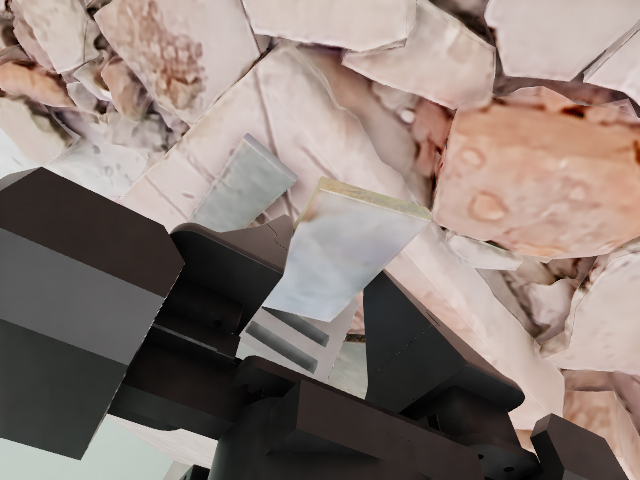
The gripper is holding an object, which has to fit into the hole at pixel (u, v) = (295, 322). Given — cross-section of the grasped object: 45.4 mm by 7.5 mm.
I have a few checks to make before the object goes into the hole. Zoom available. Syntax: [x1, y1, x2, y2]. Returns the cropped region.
[210, 130, 430, 350]
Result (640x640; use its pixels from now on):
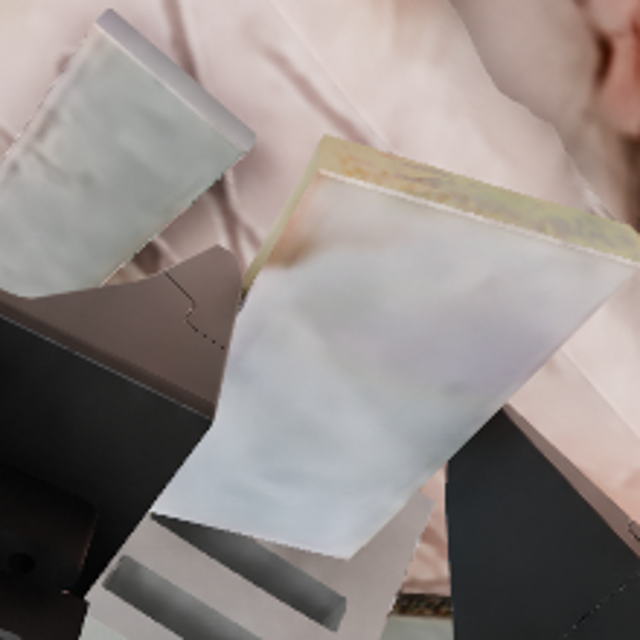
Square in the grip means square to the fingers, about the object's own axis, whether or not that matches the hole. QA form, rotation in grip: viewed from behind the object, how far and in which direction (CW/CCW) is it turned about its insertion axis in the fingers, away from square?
7.8° CCW
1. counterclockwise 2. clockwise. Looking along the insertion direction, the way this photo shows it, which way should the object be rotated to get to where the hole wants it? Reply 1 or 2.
2
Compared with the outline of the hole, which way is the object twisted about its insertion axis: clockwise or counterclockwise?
It's twisted counterclockwise.
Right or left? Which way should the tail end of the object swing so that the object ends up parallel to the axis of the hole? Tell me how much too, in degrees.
Right, 1.2°
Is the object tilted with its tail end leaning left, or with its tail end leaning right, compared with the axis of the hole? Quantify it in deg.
Left, 1.2°
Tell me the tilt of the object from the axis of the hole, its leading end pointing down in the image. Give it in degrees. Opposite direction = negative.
-1.5
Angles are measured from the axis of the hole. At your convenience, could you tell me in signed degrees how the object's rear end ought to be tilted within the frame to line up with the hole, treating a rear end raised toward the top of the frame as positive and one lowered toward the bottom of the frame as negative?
+1.5°
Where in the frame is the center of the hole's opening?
(249, 559)
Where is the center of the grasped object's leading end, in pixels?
(242, 518)
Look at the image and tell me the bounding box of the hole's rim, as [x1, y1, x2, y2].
[145, 485, 350, 635]
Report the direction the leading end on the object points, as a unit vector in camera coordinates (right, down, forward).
[-0.35, 0.54, 0.77]
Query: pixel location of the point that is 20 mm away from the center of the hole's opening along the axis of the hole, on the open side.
(282, 520)
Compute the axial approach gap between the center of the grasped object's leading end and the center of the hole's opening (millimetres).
19.7 mm
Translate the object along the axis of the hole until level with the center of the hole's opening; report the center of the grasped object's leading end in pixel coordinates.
(212, 557)
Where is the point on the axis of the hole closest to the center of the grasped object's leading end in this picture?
(282, 520)
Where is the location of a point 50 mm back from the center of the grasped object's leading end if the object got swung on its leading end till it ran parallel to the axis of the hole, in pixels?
(342, 387)
